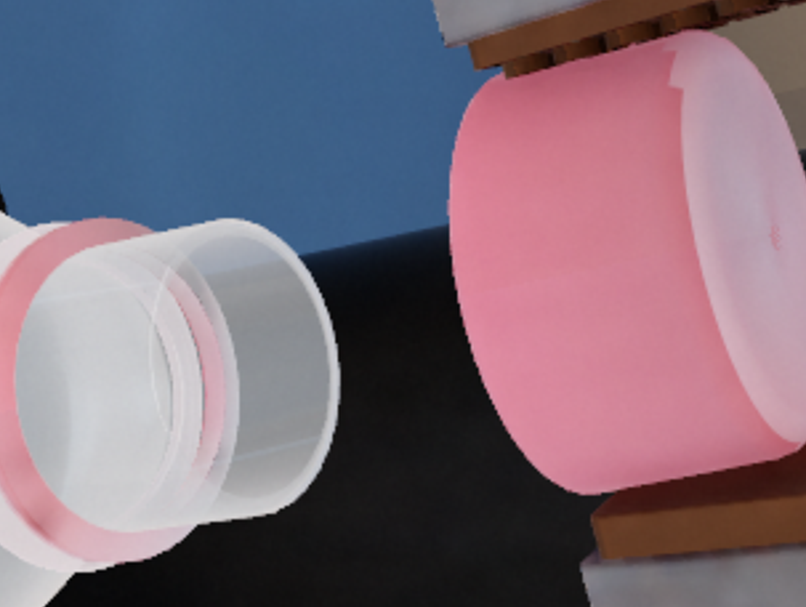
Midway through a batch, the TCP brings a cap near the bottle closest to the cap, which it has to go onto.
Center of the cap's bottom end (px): (555, 278)
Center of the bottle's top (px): (249, 364)
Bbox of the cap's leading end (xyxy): [445, 72, 643, 495]
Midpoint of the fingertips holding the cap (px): (603, 268)
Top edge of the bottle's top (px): (226, 217)
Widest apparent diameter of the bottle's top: 300 px
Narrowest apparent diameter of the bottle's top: 196 px
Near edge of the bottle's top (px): (142, 384)
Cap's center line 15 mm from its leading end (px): (745, 238)
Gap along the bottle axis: 33.2 mm
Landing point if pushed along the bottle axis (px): (216, 341)
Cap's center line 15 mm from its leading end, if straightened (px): (744, 244)

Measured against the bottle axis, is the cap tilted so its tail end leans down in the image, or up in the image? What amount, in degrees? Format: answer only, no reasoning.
Up, 1.4°

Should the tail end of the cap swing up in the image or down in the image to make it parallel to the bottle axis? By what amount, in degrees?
Down, 1.4°

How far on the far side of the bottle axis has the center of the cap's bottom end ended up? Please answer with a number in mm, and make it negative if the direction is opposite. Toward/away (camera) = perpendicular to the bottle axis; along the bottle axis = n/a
-3.7

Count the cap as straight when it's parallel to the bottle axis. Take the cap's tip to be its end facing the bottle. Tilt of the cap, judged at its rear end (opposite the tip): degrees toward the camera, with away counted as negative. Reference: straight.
-2.3°

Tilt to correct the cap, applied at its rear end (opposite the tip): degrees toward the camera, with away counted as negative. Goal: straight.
2.3°
